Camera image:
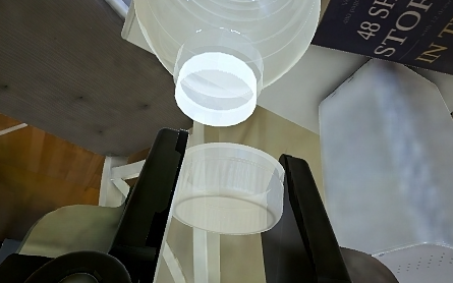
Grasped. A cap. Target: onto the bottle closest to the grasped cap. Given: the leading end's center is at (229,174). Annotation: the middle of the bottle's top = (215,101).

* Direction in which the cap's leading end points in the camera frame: [0.08, -0.83, 0.54]
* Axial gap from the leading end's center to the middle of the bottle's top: 18.7 mm
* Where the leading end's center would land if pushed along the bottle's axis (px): (234,117)
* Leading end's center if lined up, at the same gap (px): (207,160)
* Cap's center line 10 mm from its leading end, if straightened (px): (226,211)
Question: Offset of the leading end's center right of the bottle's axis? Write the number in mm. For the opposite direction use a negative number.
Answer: 5.8
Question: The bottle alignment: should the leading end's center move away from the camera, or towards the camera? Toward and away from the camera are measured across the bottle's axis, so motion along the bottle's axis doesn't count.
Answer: Towards
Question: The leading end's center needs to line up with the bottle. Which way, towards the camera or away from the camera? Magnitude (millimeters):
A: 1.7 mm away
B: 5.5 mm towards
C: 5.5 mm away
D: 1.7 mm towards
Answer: B
